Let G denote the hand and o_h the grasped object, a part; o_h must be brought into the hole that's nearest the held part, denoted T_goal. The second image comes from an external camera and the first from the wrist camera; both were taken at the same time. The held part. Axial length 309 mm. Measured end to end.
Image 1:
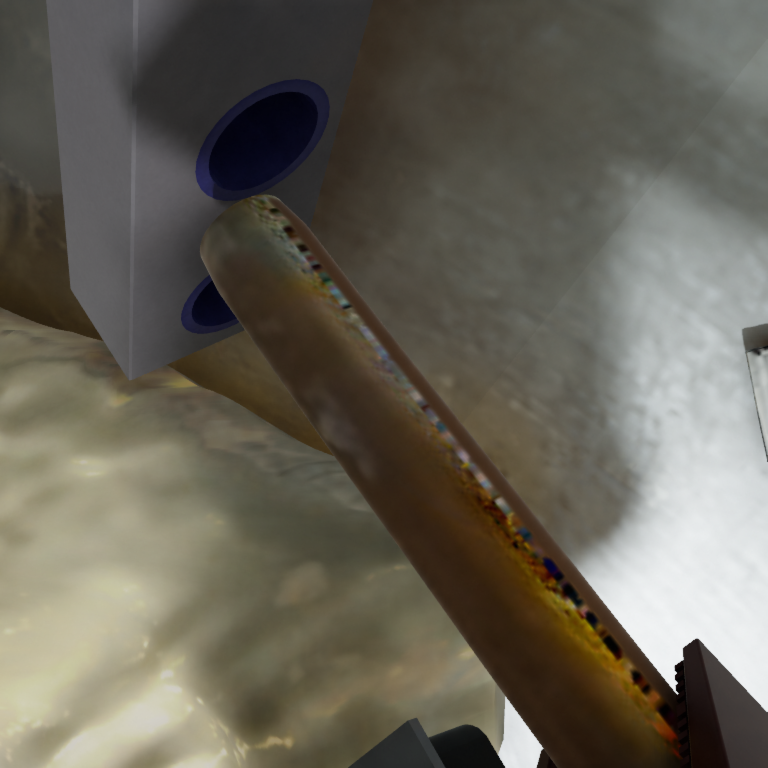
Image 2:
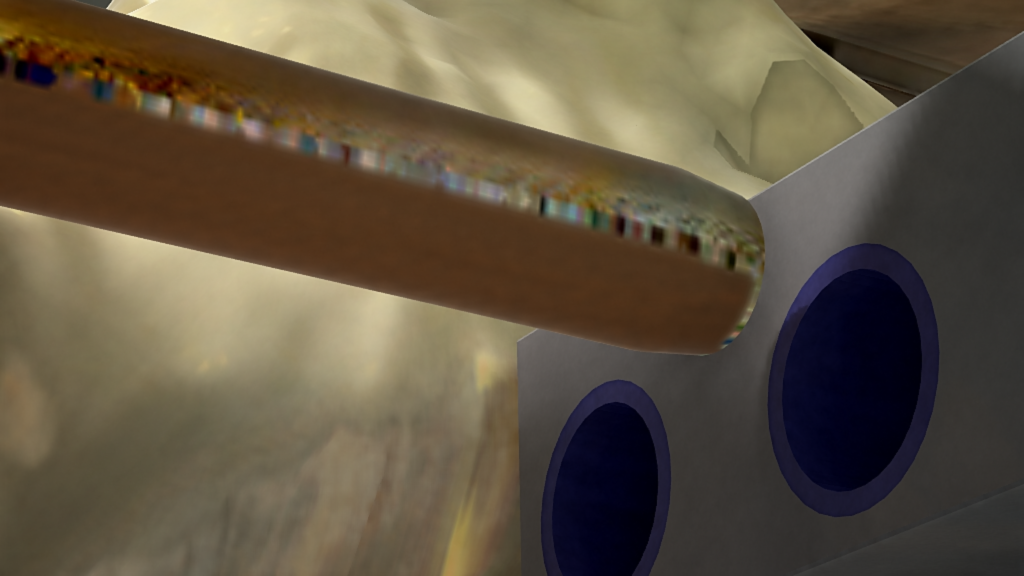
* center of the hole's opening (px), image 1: (265, 143)
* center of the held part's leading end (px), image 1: (239, 226)
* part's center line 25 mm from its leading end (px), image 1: (293, 297)
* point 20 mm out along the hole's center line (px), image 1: (307, 198)
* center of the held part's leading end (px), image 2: (722, 277)
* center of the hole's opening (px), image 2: (849, 381)
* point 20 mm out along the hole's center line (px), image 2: (734, 359)
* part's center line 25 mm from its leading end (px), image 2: (581, 243)
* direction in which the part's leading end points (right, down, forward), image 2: [0.84, 0.19, 0.51]
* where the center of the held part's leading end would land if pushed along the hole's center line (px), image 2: (808, 295)
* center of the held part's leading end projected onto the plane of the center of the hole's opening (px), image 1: (207, 183)

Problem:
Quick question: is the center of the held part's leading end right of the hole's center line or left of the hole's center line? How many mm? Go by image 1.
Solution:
left, 18.0 mm

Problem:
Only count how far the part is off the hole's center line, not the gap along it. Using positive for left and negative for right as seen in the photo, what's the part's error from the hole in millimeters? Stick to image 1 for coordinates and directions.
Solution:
+18.0 mm

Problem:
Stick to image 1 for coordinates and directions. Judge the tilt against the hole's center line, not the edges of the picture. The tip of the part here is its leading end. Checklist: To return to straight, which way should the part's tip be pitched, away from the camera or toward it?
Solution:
The tip should be pitched 3° toward the camera.

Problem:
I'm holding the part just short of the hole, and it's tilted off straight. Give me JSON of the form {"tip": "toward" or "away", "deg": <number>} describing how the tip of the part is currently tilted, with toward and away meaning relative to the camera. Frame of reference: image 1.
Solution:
{"tip": "away", "deg": 3}

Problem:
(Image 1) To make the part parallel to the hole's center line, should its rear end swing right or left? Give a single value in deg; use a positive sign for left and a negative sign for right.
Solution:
1

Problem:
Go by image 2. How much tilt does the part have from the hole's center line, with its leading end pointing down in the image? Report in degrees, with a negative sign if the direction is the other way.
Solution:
2
